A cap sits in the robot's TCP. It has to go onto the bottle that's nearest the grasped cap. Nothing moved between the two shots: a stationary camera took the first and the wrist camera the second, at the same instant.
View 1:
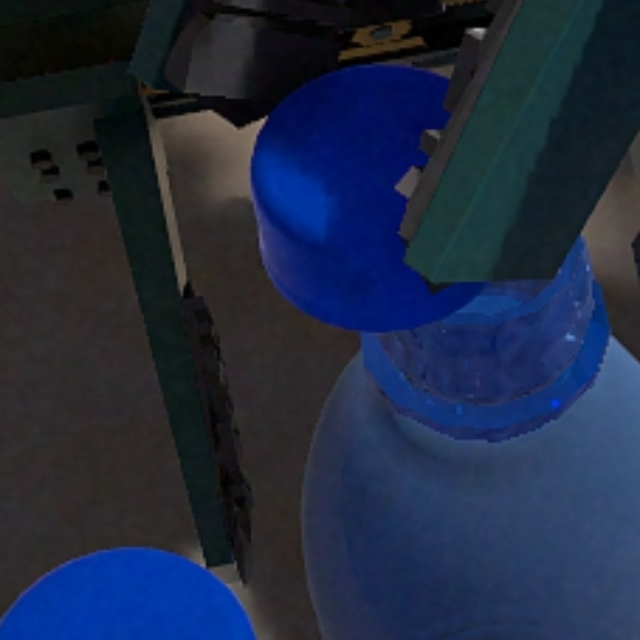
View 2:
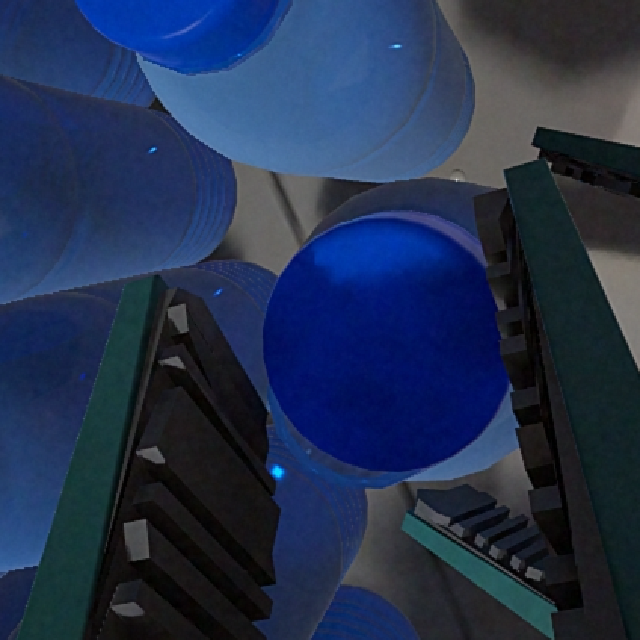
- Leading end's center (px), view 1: (385, 232)
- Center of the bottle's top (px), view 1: (477, 243)
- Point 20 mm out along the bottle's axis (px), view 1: (470, 121)
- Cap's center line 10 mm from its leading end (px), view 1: (377, 173)
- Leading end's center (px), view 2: (400, 328)
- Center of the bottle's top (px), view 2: (357, 394)
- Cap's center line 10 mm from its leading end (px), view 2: (386, 341)
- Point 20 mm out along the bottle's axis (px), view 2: (317, 436)
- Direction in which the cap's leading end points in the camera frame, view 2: [0.25, -0.01, 0.97]
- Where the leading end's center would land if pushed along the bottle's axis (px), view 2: (403, 326)
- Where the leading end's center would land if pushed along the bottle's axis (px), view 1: (386, 242)
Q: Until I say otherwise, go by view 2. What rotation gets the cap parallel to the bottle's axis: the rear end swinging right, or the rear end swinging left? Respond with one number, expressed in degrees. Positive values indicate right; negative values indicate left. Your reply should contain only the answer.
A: 0.0
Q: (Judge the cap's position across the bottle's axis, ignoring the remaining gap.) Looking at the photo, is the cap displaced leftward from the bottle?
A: No
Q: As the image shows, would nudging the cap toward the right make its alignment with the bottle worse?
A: Yes
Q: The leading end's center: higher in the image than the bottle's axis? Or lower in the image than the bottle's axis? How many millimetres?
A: 8.9 mm higher
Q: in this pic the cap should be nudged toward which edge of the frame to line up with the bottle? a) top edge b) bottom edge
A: b
